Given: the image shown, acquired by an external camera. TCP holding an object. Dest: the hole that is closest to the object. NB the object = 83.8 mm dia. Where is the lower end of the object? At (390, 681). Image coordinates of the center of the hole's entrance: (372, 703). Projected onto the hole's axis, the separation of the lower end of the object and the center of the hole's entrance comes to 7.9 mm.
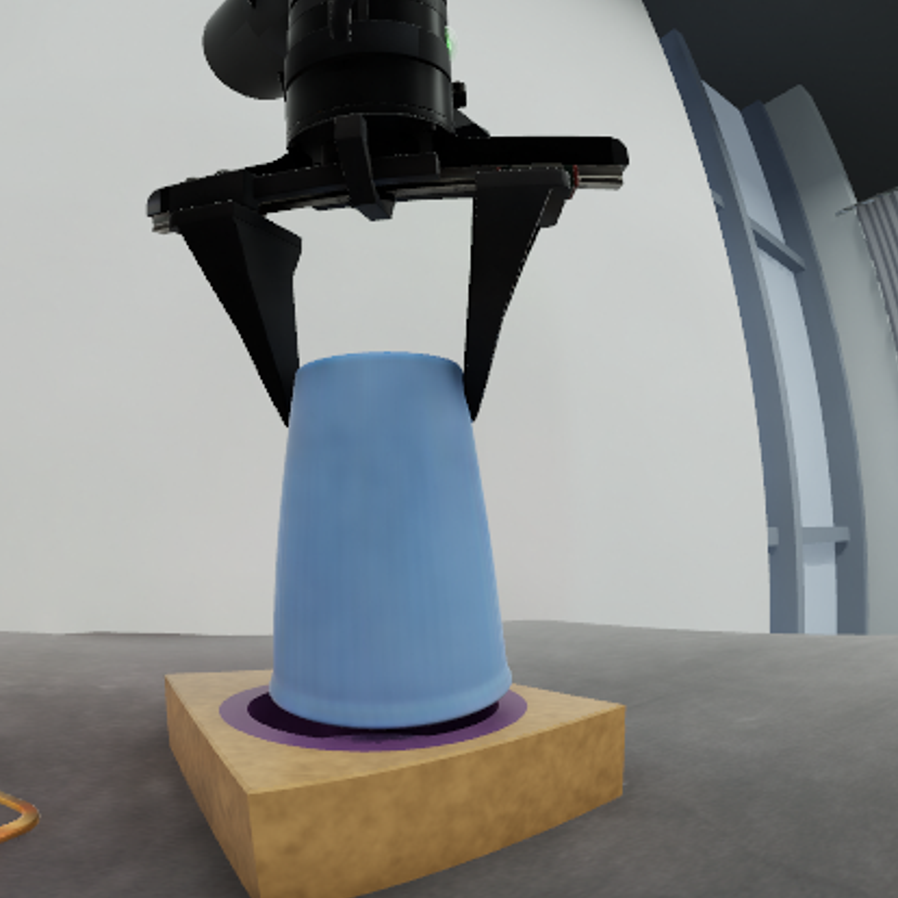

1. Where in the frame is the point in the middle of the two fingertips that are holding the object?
(382, 425)

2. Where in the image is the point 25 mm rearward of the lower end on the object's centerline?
(386, 612)

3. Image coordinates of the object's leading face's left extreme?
(271, 684)

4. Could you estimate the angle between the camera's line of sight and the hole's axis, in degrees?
76

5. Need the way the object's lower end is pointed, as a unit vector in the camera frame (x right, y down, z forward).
[0.03, 1.00, 0.00]

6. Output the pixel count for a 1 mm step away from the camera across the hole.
0.7

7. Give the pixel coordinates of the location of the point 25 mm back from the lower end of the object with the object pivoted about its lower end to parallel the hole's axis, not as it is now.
(388, 611)

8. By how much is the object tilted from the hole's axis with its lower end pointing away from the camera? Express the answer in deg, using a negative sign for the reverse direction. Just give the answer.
8

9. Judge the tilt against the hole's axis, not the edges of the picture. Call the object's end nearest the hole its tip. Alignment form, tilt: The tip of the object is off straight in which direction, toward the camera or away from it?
The tip is off straight by 8° away from the camera.

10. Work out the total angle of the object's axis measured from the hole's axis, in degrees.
8
